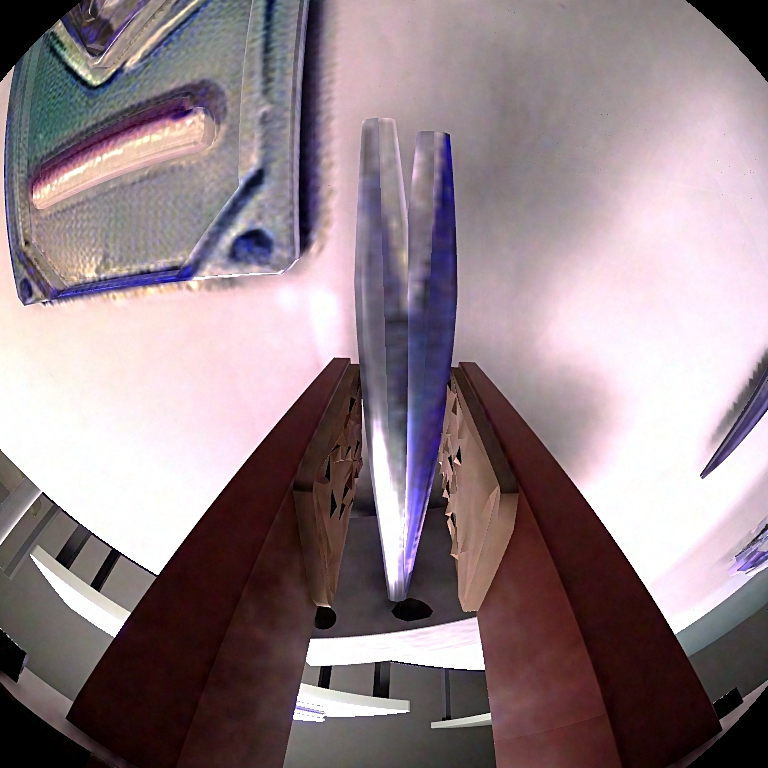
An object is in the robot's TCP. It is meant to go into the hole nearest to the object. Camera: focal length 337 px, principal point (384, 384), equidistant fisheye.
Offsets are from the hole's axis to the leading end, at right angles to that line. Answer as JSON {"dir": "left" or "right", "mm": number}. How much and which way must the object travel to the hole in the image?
{"dir": "right", "mm": 5.0}
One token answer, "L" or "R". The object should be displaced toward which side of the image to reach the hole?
R
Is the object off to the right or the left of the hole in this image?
The left
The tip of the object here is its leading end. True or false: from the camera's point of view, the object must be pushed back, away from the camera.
False
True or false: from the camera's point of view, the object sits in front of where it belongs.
False
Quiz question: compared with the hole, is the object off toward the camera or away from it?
Away from it
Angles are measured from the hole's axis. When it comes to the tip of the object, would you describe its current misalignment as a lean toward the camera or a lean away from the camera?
Toward
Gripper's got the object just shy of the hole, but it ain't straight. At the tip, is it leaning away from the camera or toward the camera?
Toward
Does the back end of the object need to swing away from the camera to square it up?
No
